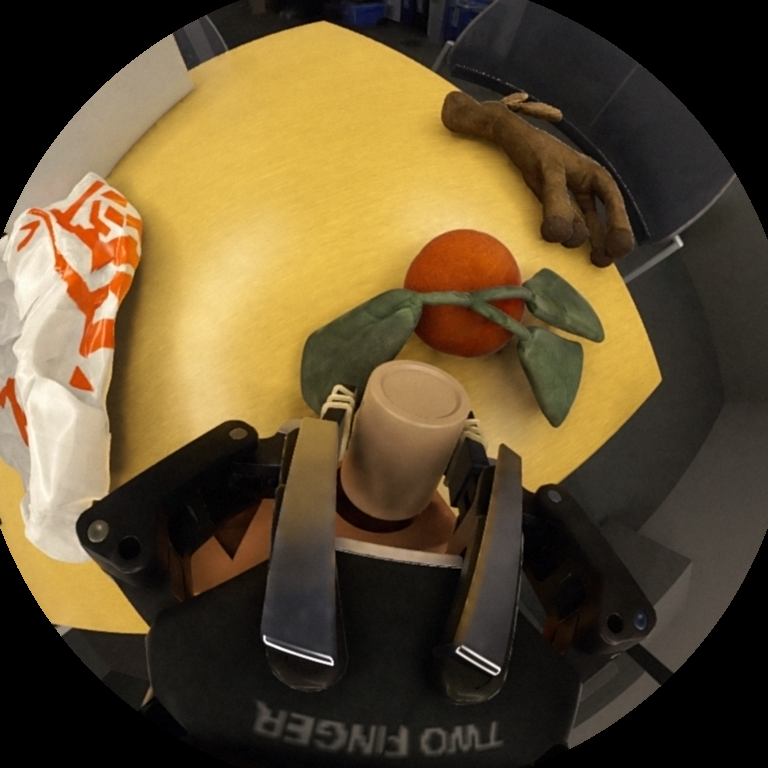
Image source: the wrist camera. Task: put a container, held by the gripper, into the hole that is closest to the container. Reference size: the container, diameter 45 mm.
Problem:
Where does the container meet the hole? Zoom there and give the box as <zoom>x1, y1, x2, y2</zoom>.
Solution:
<zoom>250, 320, 550, 620</zoom>
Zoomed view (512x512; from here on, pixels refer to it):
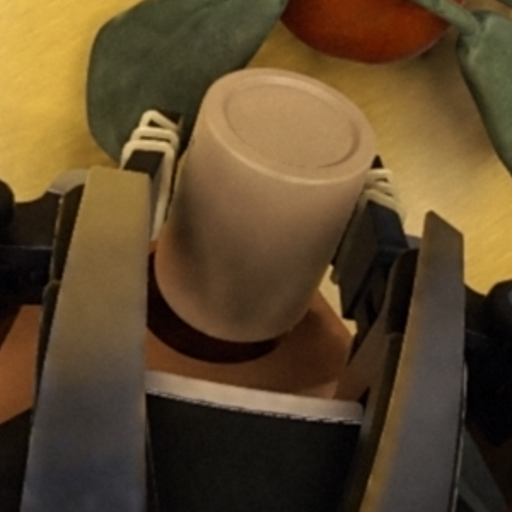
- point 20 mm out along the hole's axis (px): [231, 244]
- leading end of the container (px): [236, 268]
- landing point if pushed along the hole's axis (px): [230, 286]
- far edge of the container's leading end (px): [255, 212]

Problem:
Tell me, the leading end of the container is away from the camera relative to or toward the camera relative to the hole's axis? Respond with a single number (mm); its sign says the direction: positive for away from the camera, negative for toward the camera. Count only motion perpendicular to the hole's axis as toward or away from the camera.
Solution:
5.0

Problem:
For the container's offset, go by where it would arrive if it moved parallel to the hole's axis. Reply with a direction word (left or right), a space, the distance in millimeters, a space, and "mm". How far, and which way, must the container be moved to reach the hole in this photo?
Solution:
left 3.3 mm

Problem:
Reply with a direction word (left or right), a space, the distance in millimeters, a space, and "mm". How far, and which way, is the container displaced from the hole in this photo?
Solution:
right 3.3 mm
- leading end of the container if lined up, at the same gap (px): [221, 277]
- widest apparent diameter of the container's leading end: 163 px
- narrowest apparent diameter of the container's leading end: 130 px
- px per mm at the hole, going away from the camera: 2.6
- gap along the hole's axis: 7.5 mm
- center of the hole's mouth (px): [215, 294]
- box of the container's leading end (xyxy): [155, 207, 314, 342]

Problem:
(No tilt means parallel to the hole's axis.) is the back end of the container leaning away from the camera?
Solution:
no

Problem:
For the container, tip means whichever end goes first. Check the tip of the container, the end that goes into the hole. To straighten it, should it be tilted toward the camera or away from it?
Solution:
Toward the camera
